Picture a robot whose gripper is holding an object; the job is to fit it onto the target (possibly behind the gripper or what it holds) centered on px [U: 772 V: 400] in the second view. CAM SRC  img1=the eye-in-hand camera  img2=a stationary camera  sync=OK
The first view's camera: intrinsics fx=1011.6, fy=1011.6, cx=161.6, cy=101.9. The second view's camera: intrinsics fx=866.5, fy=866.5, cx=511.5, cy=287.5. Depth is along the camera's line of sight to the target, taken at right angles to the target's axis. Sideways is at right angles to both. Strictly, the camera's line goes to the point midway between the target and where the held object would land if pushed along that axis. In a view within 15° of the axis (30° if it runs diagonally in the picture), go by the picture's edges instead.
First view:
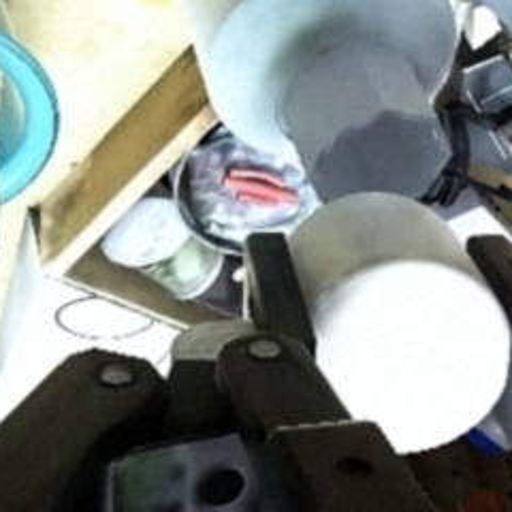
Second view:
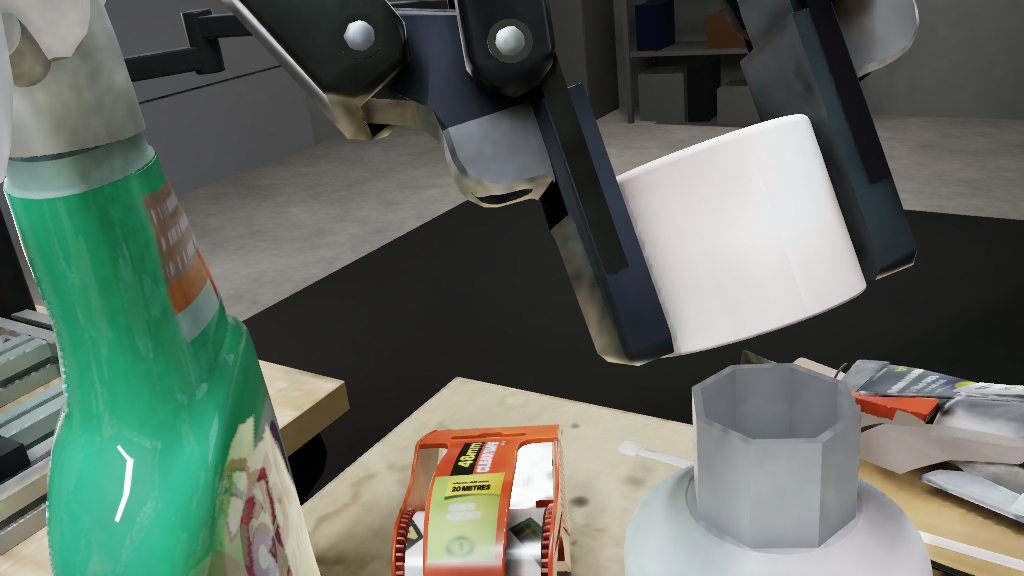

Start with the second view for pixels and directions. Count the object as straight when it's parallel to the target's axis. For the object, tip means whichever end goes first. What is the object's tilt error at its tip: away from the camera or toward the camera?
The tip is off by 18° toward the camera.

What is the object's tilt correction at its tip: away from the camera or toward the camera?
The tip needs 18° away from the camera.

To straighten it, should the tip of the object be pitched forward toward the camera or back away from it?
The tip should be pitched back away from the camera.

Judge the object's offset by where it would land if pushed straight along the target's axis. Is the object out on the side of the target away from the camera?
No

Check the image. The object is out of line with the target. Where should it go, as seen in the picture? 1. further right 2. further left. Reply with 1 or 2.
1

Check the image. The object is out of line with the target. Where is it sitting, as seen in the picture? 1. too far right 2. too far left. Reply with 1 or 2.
2

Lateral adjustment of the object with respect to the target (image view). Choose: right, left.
Right

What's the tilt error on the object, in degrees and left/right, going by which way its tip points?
18° right

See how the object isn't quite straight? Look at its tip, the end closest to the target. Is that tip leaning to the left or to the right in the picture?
Right

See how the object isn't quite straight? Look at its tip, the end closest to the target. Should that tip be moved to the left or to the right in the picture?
Left
